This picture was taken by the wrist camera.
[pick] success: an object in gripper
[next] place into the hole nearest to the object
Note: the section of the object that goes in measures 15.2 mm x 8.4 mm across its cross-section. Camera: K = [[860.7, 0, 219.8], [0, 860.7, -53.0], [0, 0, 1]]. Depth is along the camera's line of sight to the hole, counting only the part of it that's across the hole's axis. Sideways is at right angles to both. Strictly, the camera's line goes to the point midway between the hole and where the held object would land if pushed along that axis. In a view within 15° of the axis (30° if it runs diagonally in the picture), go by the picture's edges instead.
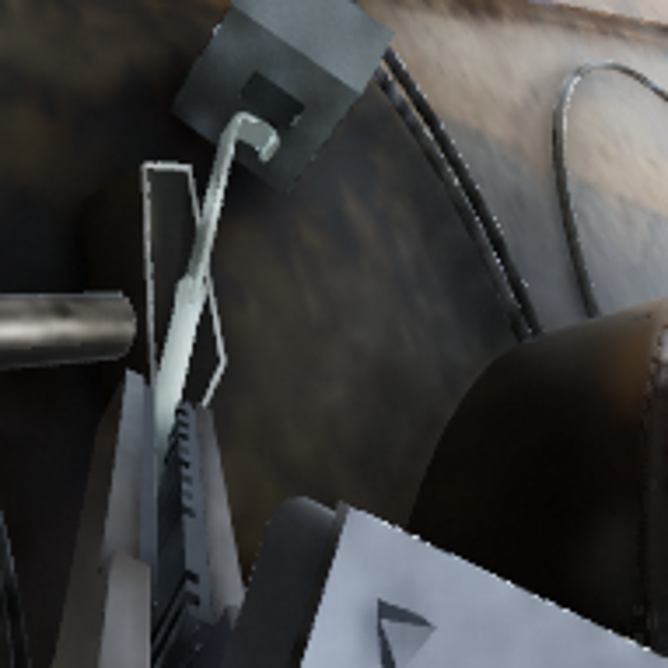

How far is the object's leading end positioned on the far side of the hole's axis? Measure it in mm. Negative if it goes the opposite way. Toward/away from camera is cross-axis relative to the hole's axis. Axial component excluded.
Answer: +2

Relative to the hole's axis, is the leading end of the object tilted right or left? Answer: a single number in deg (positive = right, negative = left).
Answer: -15

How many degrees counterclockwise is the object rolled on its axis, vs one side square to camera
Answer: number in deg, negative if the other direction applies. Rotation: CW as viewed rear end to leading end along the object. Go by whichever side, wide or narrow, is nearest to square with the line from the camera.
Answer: -18

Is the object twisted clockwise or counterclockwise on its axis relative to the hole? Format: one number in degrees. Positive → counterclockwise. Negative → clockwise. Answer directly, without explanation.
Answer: 0
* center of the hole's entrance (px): (271, 101)
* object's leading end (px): (252, 128)
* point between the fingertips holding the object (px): (154, 420)
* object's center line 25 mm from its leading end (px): (240, 186)
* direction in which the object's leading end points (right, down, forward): [0.16, -0.43, 0.89]
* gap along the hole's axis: 13 mm
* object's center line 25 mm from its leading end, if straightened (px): (217, 177)
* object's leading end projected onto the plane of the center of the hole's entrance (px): (268, 105)
